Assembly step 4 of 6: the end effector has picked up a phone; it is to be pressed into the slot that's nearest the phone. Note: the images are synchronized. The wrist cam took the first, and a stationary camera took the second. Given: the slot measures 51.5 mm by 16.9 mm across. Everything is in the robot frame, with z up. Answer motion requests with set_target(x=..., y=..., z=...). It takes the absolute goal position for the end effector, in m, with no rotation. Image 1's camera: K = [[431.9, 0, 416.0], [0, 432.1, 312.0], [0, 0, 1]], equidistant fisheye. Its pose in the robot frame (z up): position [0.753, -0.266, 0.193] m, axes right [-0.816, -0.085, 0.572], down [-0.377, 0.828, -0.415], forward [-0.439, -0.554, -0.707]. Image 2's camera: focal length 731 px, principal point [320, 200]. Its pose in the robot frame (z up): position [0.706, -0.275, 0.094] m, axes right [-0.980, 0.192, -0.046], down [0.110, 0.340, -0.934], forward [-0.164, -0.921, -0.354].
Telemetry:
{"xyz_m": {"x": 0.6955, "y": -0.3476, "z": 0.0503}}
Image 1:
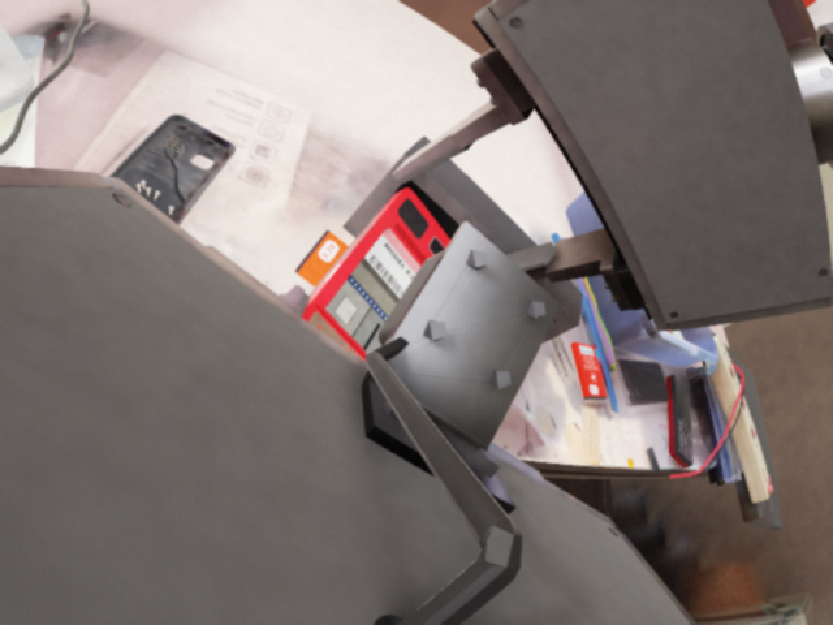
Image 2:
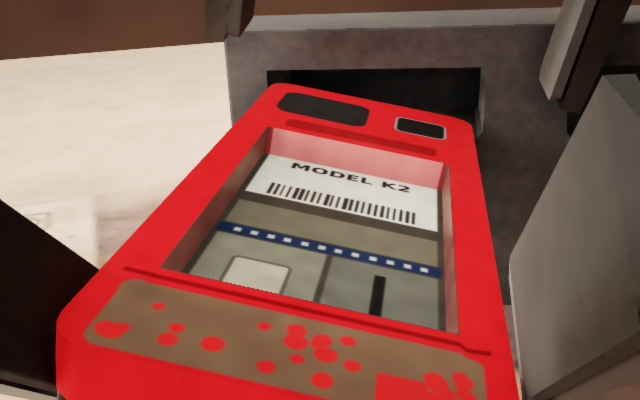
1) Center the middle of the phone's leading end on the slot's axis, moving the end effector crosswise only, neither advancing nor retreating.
set_target(x=0.6940, y=-0.3470, z=0.0549)
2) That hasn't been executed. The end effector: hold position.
set_target(x=0.6955, y=-0.3476, z=0.0503)
